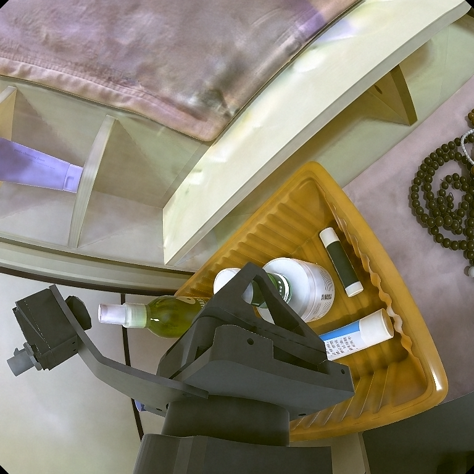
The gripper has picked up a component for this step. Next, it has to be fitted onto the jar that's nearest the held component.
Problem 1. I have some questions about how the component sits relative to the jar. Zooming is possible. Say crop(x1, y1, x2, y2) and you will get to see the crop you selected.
crop(210, 230, 310, 330)
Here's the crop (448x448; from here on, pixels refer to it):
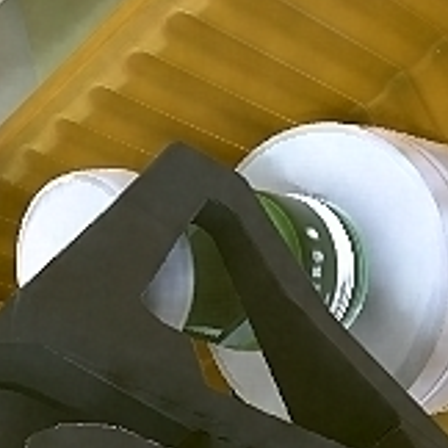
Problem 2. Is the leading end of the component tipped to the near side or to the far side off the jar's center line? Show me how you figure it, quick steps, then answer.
Leading end at (121, 267)
10 mm back along its center line: (74, 272)
If it were straight, that would be at (73, 263)
The difference has a component of 1.8 px to the near side
At about 4.08 px/mm, that's 1.8 / 4.08 = 0.4 mm
Its tail end leans asin(0.4 / 10) = 2° that way, so its leading end points to the far side
Answer: far side
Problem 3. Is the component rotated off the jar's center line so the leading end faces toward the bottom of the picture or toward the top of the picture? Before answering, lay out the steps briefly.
Leading end at (121, 267)
10 mm back along its center line: (74, 272)
If it were straight, that would be at (73, 263)
The difference has a component of 8.6 px toward the bottom of the picture
At about 6.43 px/mm, that's 8.6 / 6.43 = 1.3 mm
Its tail end leans asin(1.3 / 10) = 7° that way, so its leading end points toward the top of the picture
Answer: up
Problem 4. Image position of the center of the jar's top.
(206, 269)
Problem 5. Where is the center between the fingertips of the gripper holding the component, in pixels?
(150, 227)
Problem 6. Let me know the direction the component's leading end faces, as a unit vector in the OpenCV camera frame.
[0.72, 0.07, 0.69]
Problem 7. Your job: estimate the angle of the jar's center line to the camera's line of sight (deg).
44
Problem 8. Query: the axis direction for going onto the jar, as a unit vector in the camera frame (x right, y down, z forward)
[0.75, 0.20, 0.63]
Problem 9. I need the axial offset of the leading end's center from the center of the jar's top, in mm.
18.1
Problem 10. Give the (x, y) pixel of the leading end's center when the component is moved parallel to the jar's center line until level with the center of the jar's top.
(199, 271)
